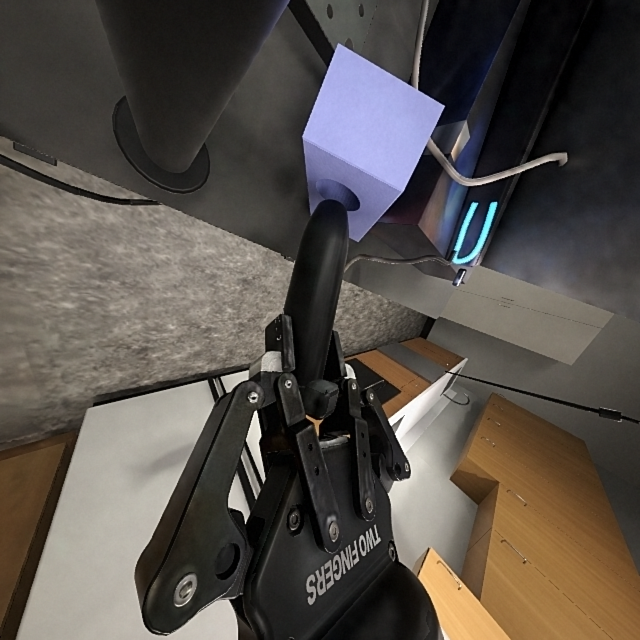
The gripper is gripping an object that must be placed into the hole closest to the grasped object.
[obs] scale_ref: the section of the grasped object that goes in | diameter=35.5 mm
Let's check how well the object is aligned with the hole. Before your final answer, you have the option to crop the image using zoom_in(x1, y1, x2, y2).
zoom_in(190, 90, 460, 360)
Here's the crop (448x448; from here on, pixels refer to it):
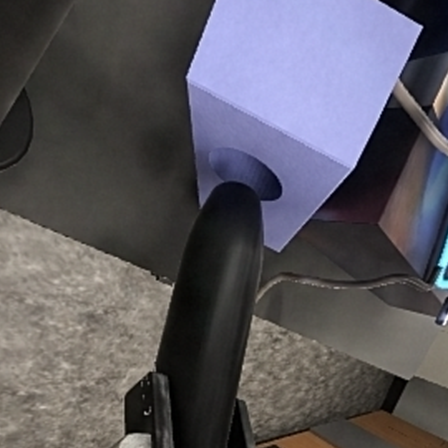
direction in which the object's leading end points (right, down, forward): [0.21, -0.97, 0.13]
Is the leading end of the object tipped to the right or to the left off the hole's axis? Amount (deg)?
9.8 degrees left
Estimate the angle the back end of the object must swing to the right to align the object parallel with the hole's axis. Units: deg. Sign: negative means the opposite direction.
-9.8
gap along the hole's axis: 8.7 mm
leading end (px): (236, 199)
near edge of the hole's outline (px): (254, 156)
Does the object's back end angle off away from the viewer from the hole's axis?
no
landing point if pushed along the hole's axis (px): (243, 181)
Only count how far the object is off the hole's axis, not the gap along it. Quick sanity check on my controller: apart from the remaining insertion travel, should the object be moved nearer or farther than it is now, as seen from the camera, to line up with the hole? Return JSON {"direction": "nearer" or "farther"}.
{"direction": "nearer"}
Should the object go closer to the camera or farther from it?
Closer
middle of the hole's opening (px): (245, 176)
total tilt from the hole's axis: 21.0 degrees
